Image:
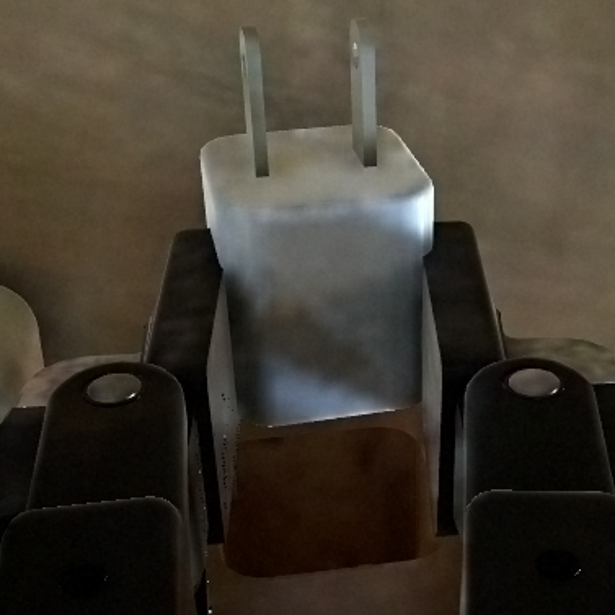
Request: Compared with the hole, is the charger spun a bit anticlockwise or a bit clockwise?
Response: anticlockwise

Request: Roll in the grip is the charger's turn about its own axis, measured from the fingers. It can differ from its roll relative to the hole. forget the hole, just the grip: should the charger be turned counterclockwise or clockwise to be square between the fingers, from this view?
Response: clockwise

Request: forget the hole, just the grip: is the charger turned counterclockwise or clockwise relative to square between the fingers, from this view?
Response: counterclockwise

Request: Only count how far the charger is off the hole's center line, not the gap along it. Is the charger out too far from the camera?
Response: Yes

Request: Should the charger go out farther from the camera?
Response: No
